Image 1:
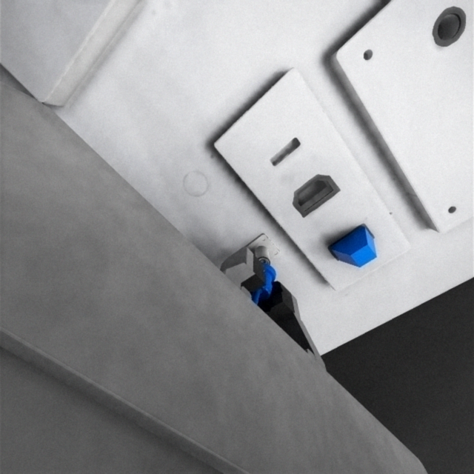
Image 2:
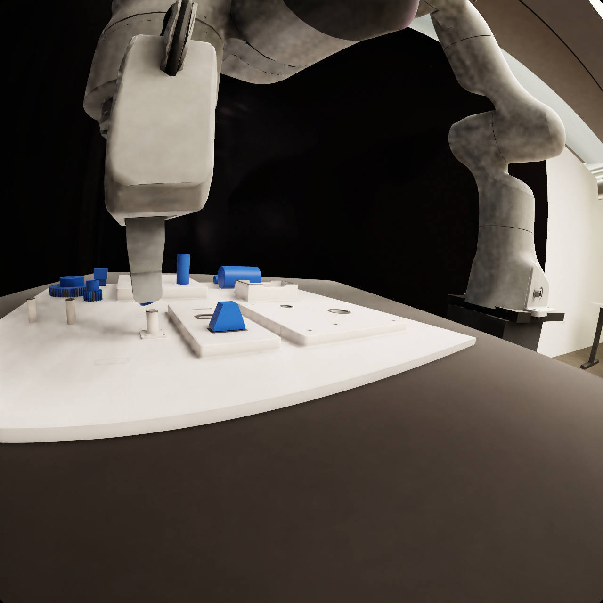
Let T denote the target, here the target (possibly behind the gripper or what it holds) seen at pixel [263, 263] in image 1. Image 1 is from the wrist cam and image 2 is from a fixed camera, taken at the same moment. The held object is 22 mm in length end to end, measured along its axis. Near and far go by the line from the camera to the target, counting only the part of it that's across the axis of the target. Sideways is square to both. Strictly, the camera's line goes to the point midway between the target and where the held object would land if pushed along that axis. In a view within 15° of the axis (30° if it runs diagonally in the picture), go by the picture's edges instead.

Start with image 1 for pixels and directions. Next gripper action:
Swing the held object's tail end 17° to the right and 14° nearer to the camera, pivoting on its leading end. Move the held object 1.5 mm nearer to the camera. Then push it straight on.

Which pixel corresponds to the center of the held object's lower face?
[263, 271]

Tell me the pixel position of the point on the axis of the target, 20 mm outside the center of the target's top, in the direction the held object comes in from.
[265, 283]

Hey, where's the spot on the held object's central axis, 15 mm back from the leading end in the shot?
[256, 293]

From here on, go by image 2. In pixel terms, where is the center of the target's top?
[152, 310]

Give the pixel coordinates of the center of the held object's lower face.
[150, 301]

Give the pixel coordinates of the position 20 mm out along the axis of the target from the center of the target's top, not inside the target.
[151, 279]

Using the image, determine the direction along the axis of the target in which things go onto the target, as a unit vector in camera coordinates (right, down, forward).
[-0.08, 0.98, 0.16]

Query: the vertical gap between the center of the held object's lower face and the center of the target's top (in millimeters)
6.3 mm

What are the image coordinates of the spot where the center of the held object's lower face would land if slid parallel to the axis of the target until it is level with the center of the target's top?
[150, 310]

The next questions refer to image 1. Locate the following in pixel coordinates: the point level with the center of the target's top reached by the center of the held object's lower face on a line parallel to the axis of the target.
[262, 265]

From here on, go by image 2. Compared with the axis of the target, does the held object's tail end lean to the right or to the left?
Left

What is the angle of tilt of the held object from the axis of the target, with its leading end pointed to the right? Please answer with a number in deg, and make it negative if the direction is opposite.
21
